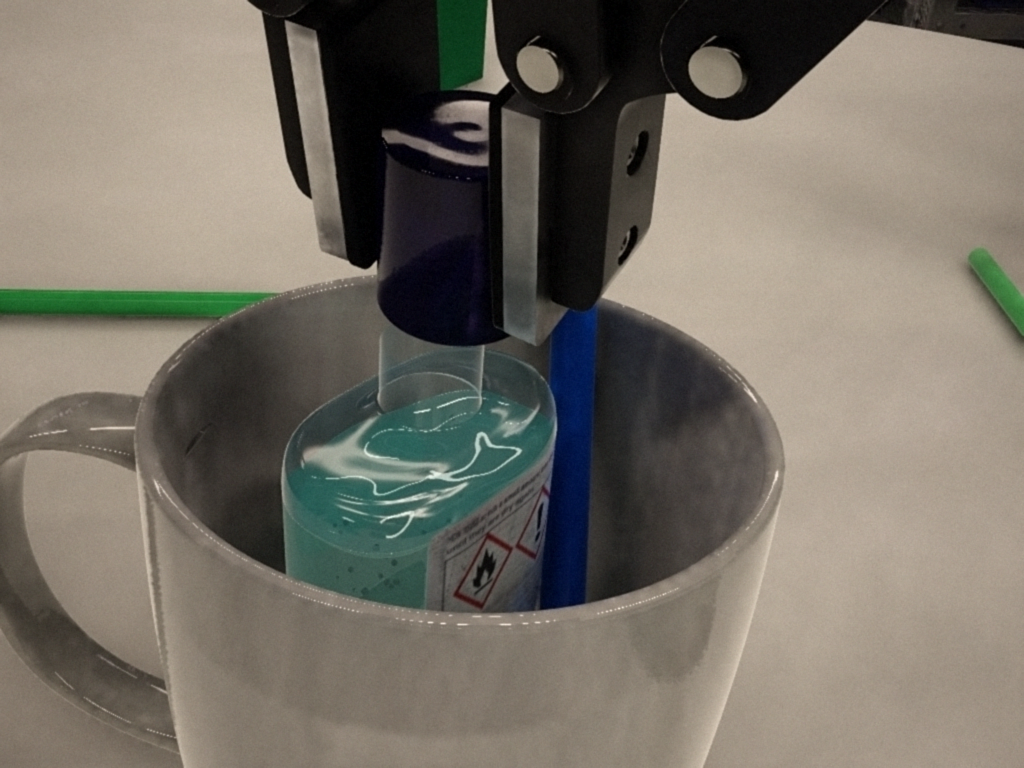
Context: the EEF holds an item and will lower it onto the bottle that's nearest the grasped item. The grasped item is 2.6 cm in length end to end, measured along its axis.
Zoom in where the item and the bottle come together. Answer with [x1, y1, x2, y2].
[190, 20, 700, 530]
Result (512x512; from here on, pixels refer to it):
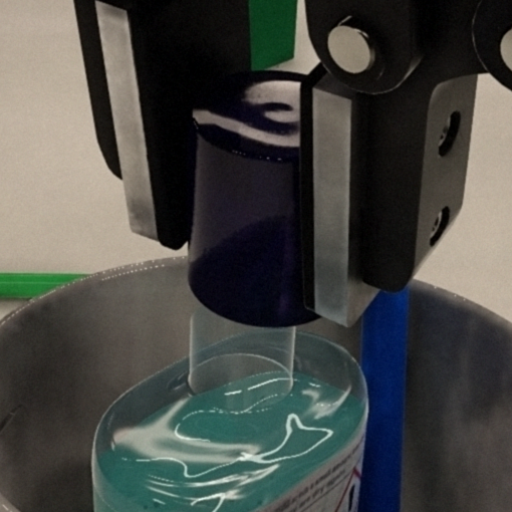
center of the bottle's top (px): (239, 379)
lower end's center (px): (267, 278)
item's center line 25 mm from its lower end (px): (278, 120)
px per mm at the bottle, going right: 6.8
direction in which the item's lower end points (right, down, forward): [-0.08, 0.75, 0.65]
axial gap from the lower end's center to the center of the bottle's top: 17.3 mm
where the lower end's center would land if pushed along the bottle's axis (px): (261, 383)
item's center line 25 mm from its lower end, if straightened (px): (277, 106)
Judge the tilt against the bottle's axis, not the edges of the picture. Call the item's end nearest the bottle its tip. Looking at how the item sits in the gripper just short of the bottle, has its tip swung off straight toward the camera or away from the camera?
Its tip has swung 9.3° away from the camera.
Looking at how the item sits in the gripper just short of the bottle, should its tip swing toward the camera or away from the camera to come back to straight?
Its tip should swing 9.3° toward the camera.
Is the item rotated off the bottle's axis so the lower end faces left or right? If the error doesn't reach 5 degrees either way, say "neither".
neither
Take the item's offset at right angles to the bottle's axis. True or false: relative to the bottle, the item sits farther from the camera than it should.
False
